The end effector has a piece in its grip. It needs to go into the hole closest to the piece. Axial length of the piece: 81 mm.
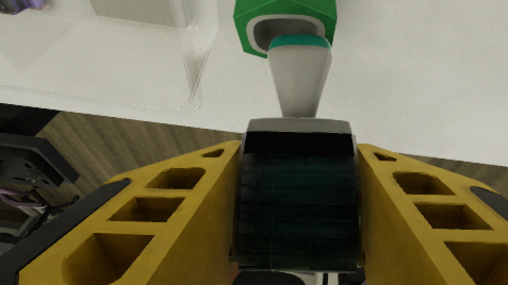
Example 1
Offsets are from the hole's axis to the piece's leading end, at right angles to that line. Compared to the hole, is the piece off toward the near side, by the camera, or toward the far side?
Toward the far side, 1.6 mm.
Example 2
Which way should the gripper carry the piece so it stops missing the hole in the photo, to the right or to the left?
It should carry it to the left.
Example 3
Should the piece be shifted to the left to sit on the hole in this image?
Yes
